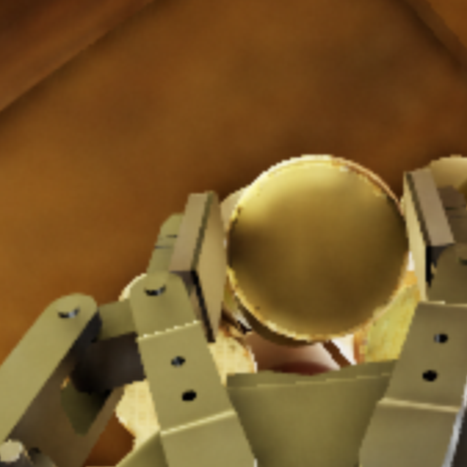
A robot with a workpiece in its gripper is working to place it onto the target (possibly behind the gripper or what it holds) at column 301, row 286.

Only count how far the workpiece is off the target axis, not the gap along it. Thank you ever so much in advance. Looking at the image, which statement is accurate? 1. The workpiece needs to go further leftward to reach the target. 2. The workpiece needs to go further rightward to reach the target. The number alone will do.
2

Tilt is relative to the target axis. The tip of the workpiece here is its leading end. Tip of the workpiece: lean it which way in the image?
Left

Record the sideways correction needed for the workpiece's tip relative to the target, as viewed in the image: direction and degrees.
Left, 16°

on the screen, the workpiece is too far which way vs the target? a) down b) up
b
